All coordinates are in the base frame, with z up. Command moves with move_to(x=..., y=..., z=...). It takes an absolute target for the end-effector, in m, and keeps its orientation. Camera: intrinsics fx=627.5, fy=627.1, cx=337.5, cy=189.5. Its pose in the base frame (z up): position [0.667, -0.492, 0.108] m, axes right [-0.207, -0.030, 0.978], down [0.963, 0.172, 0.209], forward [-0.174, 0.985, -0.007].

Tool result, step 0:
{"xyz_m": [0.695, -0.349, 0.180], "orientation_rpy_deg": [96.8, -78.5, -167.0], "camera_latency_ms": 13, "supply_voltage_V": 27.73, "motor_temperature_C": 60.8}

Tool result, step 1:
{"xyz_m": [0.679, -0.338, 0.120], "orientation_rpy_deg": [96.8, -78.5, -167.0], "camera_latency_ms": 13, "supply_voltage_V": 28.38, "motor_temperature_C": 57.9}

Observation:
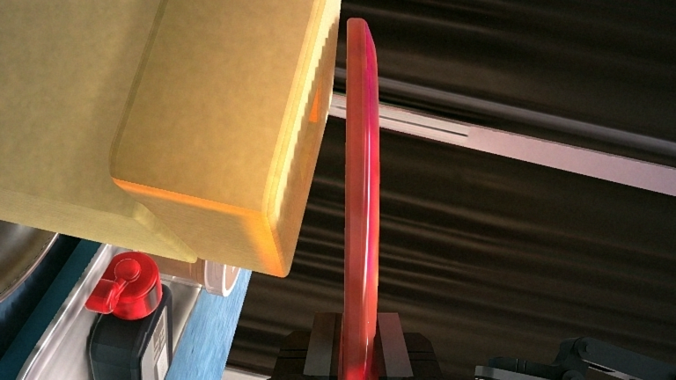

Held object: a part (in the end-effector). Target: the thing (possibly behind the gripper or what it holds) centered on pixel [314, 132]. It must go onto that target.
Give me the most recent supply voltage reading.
28.38 V
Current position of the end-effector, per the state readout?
[0.679, -0.338, 0.120]
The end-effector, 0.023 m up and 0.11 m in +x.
move_to(x=0.789, y=-0.338, z=0.143)
